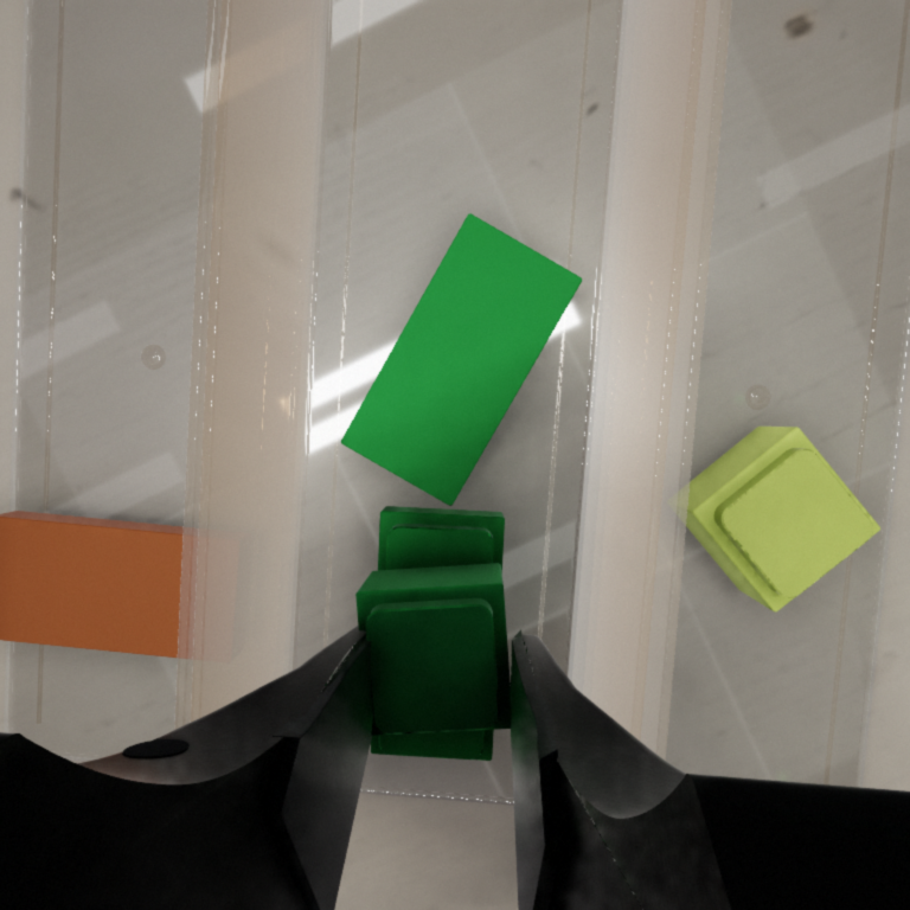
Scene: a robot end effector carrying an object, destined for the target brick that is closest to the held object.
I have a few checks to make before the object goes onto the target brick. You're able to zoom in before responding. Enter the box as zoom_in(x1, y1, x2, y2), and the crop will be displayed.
zoom_in(260, 390, 740, 870)
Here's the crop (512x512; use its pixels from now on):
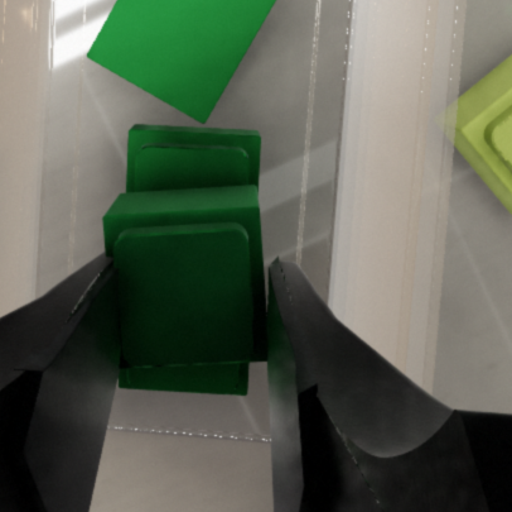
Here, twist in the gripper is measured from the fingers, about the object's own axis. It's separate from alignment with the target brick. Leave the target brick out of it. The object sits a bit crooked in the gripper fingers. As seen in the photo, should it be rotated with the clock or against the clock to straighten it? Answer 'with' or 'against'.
with
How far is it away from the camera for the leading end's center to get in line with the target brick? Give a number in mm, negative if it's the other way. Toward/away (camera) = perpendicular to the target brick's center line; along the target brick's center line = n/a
4.3
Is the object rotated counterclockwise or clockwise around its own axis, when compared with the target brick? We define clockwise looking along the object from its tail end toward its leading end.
Counterclockwise
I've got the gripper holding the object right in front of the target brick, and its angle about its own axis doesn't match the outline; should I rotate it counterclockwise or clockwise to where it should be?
Rotate it 7° clockwise.
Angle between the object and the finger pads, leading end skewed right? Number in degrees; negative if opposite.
0
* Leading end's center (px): (192, 256)
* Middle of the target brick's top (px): (187, 271)
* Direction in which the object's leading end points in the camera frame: [0.04, -0.06, 1.00]
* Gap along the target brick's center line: 1.3 mm
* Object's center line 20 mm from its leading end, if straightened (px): (187, 291)
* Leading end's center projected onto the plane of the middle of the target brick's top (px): (192, 254)
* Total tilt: 1°
